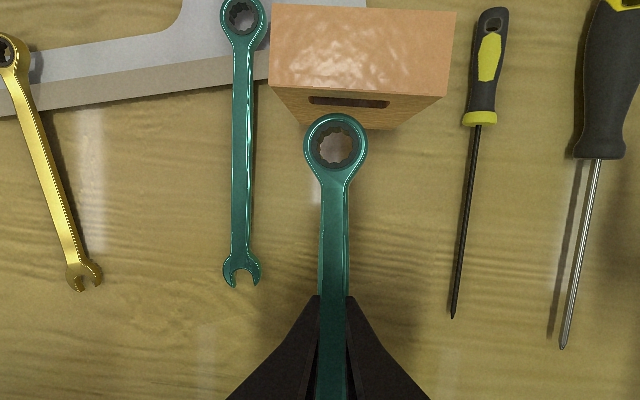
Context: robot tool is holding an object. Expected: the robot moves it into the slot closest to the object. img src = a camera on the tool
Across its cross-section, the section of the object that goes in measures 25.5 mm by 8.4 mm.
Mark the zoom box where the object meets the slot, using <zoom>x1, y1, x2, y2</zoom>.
<zoom>150, 40, 450, 340</zoom>
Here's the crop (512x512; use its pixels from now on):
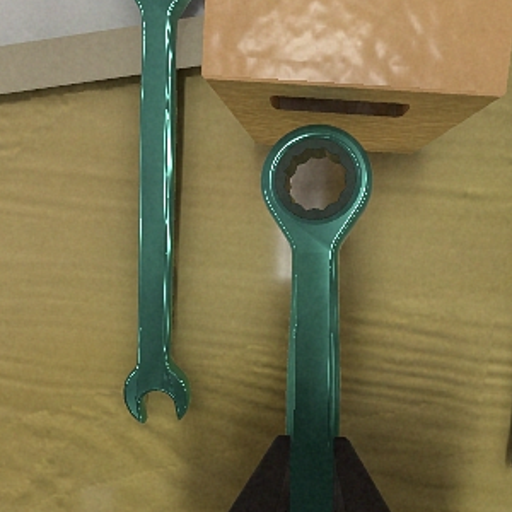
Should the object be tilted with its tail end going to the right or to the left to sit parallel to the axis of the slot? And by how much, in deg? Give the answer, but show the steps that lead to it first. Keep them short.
Leading end at (317, 127)
50 mm back along its center line: (314, 345)
If it were straight, that would be at (301, 338)
The difference has a component of 13.2 px to the right
At about 4.25 px/mm, that's 13.2 / 4.25 = 3.1 mm
Its tail end leans asin(3.1 / 50) = 4° that way, so its leading end points to the left
So: 4 degrees left
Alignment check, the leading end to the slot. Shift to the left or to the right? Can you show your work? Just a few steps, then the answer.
Leading end at (317, 127), slot at (338, 107)
Gap along the axis ≈ 4.1 mm
Pushed straight in, it lands at (319, 109)
Its miss has a component of 19.1 px to the left
Scale that way ≈ 4.45 px/mm
Offset = 19.1 / 4.45 = 4.3 mm
So: right
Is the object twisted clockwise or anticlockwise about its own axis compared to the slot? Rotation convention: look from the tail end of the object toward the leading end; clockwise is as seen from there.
anticlockwise
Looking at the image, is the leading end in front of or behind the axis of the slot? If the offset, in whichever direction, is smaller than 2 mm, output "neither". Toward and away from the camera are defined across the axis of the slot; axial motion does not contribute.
behind
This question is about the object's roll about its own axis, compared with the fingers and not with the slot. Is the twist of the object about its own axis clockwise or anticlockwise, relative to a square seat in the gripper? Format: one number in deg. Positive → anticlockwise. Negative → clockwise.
6
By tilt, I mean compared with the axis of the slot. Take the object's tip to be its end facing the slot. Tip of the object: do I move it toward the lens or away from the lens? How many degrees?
Toward the lens, 8°
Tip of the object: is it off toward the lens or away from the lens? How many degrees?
Away from the lens, 8°
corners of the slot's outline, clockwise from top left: (267, 95), (413, 104), (401, 117), (273, 109)
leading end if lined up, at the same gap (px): (336, 125)
